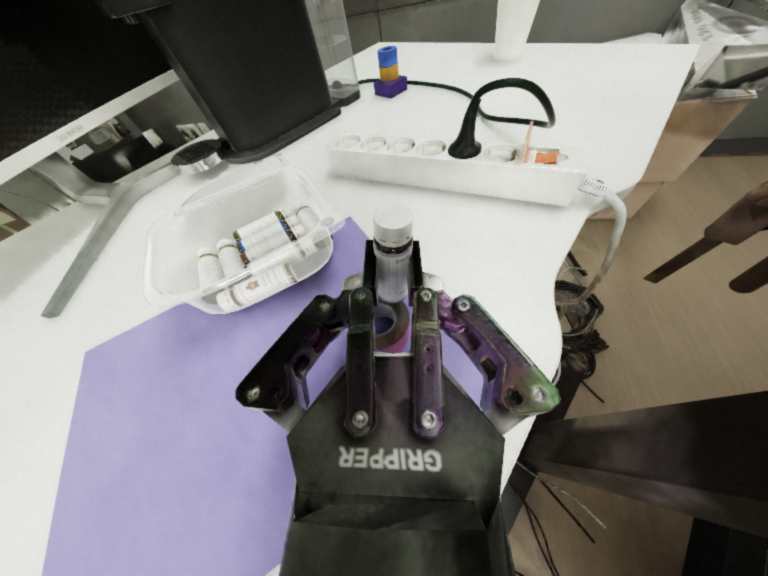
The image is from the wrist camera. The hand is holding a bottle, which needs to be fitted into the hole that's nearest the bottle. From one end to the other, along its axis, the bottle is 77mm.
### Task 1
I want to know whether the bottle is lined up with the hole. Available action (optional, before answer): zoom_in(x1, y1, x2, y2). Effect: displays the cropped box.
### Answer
zoom_in(300, 200, 460, 360)
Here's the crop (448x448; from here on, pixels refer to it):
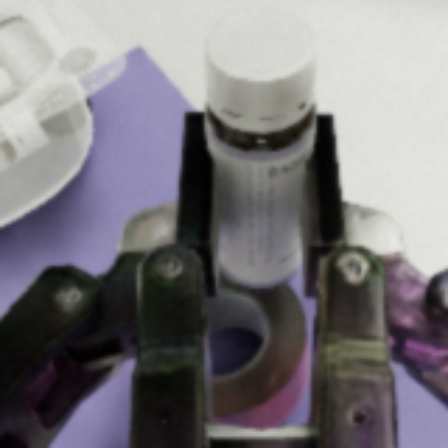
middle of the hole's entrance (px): [220, 332]
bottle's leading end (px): [259, 259]
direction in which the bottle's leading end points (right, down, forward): [0.03, 0.54, 0.84]
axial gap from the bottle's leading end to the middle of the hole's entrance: 16.9 mm
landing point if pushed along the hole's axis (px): [266, 288]
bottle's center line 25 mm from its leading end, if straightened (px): [248, 207]
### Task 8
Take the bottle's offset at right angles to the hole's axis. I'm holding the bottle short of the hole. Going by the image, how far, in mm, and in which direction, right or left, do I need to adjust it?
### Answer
16.8 mm, left
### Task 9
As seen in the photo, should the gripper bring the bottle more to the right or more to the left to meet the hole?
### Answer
It should bring it more to the left.
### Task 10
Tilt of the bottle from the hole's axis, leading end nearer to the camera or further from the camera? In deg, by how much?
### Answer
2° further
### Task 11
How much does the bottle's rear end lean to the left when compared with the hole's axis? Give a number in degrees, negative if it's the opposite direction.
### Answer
-6
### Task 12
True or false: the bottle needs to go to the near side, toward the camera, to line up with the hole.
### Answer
True
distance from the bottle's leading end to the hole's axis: 19.7 mm
